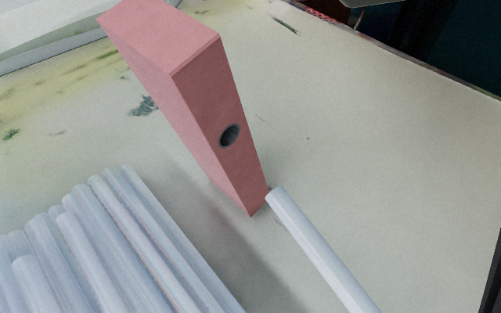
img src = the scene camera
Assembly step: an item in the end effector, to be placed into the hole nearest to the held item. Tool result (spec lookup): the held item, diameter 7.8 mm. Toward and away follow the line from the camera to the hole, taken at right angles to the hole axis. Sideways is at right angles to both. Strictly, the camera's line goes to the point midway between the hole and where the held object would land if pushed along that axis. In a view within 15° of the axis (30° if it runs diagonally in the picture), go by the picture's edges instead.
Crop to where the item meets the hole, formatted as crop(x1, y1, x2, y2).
crop(200, 60, 380, 240)
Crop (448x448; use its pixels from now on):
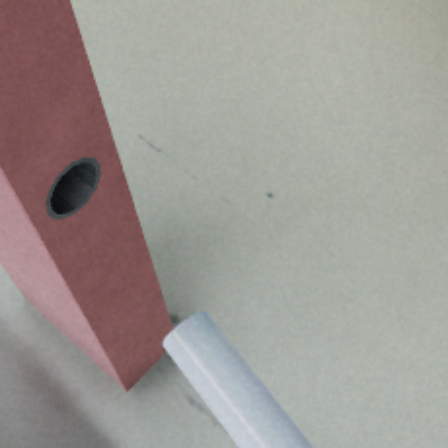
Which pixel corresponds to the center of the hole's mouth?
(73, 188)
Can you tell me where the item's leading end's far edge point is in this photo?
(188, 329)
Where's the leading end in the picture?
(183, 327)
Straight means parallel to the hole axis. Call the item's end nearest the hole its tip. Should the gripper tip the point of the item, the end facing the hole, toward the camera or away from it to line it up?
Away from it
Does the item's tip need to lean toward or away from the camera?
It needs to lean away from the camera.
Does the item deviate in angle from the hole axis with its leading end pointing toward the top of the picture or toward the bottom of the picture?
Up
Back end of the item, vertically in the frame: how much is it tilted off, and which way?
13°, down
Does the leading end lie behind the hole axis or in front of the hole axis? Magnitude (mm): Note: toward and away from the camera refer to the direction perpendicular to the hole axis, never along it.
Behind, 5.5 mm
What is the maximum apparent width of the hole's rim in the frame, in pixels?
60 px
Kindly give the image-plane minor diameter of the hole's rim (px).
33 px
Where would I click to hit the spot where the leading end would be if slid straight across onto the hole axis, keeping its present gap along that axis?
(198, 287)
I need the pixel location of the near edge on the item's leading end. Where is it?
(178, 324)
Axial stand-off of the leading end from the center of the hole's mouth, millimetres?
24.7 mm
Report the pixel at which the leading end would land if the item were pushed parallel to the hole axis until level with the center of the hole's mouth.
(65, 228)
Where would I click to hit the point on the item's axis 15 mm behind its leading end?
(251, 416)
